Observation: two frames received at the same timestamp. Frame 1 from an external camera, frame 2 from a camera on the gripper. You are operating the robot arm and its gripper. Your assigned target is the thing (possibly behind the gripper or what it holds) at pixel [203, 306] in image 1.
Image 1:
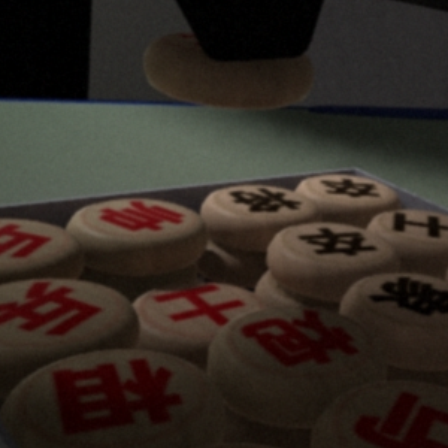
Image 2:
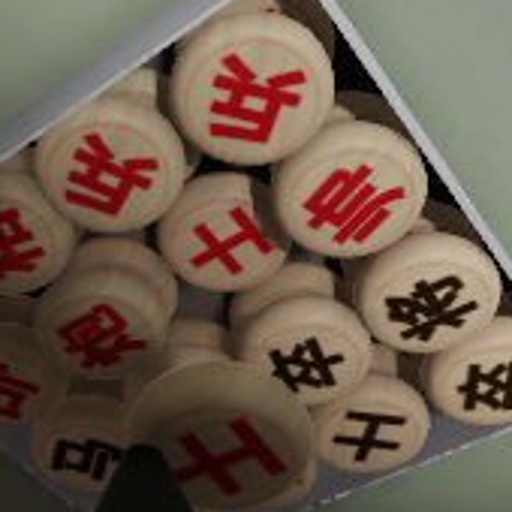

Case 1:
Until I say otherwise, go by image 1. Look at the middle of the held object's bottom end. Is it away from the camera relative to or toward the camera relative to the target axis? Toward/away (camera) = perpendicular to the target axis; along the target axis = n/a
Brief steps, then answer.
Image 1: leading end at (229, 93), target at (203, 306)
Image 2: leading end at (218, 415), target at (224, 245)
Let g be the gap along the axis, d the offset away from image 1's camera, and s the offset to the right in image 1
s ≈ 1.4 mm
In image 1 it looks 34.3 mm out along the axis: 0.9 g + 0.44 d = 34.3
In image 2 it looks -2.5 mm across the axis (right is positive): 1.0 d + 0.01 s = -2.5
Solving: g = 39.3 mm, d = -2.5 mm
So: toward
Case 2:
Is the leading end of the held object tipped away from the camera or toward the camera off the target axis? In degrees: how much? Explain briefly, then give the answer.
Leading end at (229, 93)
10 mm back along its center line: (233, 32)
If it were straight, that would be at (234, 32)
The difference has a component of 0.2 px toward the camera
At about 0.76 px/mm, that's 0.2 / 0.76 = 0.3 mm
Its rear end leans asin(0.3 / 10) = 2° that way, so its leading end points away from the camera
So: away, 2 degrees
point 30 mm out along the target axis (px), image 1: (216, 145)
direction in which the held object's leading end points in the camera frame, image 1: [-0.14, 0.95, 0.27]
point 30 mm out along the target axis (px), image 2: (231, 360)
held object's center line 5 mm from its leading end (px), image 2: (218, 443)
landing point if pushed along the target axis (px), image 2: (212, 252)
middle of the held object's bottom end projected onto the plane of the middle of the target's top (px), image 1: (210, 313)
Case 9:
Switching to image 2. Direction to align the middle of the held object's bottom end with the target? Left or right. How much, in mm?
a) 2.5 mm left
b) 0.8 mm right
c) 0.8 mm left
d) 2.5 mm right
d
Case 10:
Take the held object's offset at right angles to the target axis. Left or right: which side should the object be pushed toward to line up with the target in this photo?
right
